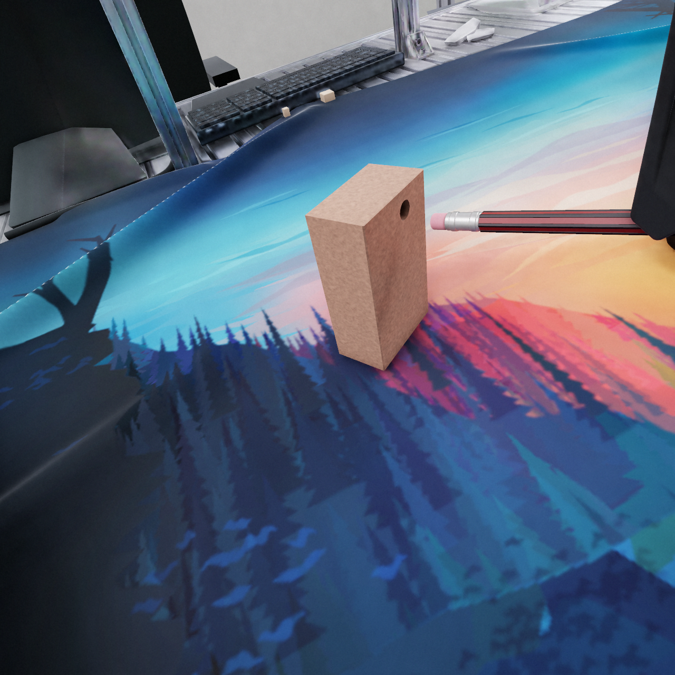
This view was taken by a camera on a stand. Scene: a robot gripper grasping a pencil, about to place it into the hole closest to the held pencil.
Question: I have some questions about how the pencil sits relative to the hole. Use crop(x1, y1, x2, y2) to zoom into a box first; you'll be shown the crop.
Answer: crop(390, 170, 510, 290)
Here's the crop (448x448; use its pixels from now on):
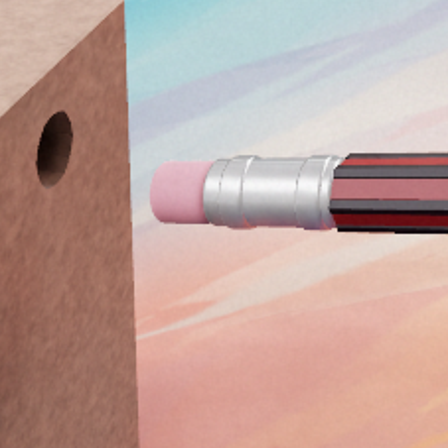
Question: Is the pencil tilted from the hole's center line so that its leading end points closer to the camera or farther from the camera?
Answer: farther
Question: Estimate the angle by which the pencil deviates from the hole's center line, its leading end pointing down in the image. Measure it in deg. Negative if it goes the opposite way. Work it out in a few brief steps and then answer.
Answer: Leading end at (161, 192)
30 mm back along its center line: (416, 193)
If it were straight, that would be at (416, 234)
The difference has a component of 40.3 px up in the image
At about 9.75 px/mm, that's 40.3 / 9.75 = 4.1 mm
Its back end leans asin(4.1 / 30) = 8° that way, so its leading end points down in the image
So: 8
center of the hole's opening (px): (54, 149)
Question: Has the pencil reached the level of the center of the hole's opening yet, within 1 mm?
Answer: no
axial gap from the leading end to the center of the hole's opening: 15.4 mm
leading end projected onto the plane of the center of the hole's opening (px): (45, 173)
